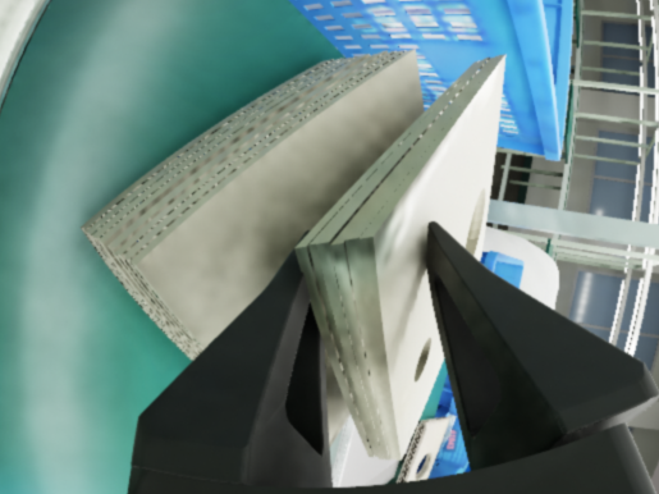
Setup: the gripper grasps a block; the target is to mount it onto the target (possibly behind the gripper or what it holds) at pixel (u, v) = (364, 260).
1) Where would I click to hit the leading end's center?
[424, 257]
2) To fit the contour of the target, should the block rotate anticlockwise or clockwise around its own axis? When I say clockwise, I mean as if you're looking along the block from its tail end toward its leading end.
Anticlockwise
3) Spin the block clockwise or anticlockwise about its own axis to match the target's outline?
Anticlockwise
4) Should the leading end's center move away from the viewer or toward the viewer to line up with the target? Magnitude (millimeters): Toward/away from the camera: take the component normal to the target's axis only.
Toward, 15 mm
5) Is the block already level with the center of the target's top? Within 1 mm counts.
No
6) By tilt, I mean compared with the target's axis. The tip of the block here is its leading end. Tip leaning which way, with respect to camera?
Toward the camera.
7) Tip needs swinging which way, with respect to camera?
Away from the camera.
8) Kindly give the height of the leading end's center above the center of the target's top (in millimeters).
25 mm
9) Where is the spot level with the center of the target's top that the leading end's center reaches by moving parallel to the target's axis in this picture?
[382, 247]
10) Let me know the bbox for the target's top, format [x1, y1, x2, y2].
[134, 48, 444, 452]
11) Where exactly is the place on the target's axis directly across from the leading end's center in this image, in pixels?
[408, 272]
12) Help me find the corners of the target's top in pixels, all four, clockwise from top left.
[134, 265], [415, 48], [444, 253], [326, 452]
